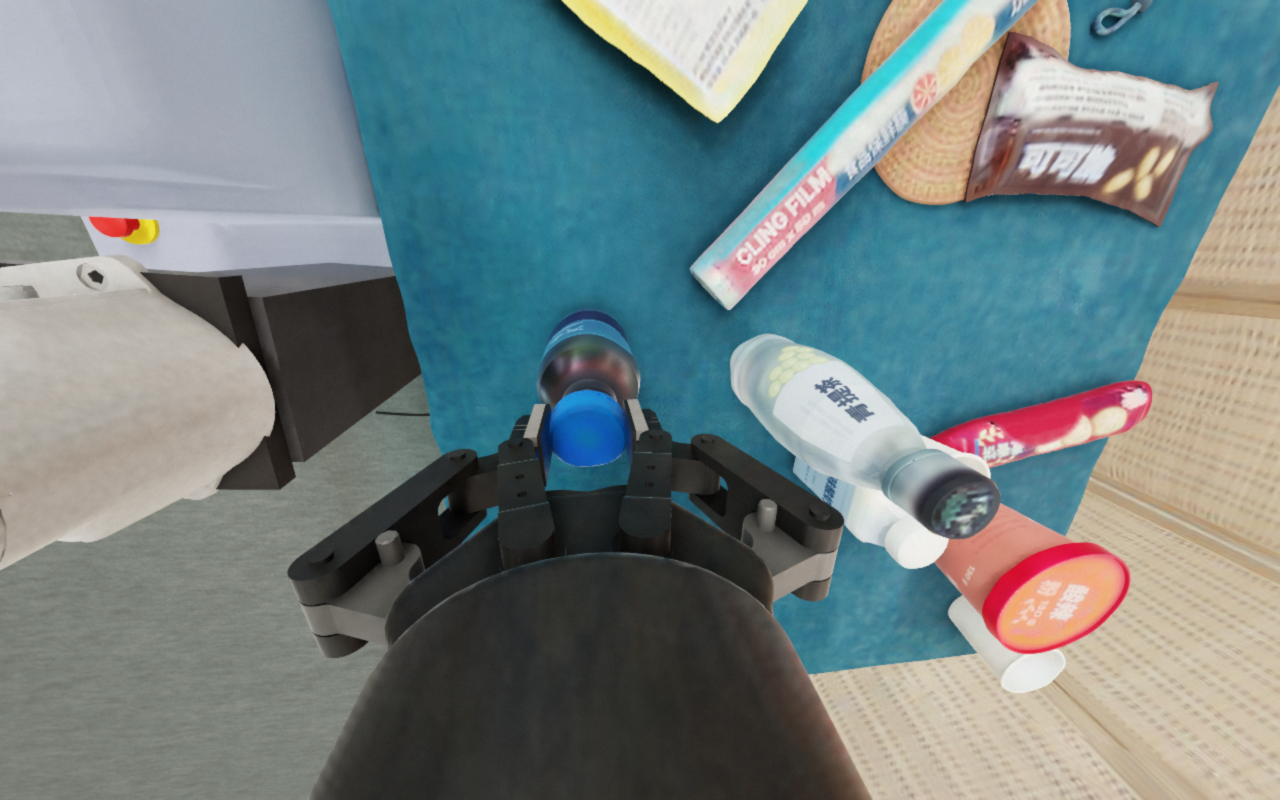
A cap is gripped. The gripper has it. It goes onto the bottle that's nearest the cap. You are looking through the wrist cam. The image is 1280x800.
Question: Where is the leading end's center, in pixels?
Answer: [588, 422]
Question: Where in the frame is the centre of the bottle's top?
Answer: [589, 414]
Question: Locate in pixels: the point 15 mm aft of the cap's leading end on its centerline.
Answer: [588, 441]
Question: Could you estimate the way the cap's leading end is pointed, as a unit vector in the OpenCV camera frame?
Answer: [-0.11, -0.47, 0.88]
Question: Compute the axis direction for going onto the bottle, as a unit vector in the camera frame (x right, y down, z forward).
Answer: [-0.11, -0.37, 0.92]
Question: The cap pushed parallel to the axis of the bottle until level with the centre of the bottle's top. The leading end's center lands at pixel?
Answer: [588, 410]
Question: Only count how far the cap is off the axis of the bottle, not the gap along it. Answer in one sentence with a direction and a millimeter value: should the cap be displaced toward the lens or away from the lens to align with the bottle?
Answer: It should be displaced 2 mm away from the lens.
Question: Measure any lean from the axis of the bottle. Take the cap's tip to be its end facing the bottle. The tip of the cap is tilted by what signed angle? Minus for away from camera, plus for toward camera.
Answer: +7°
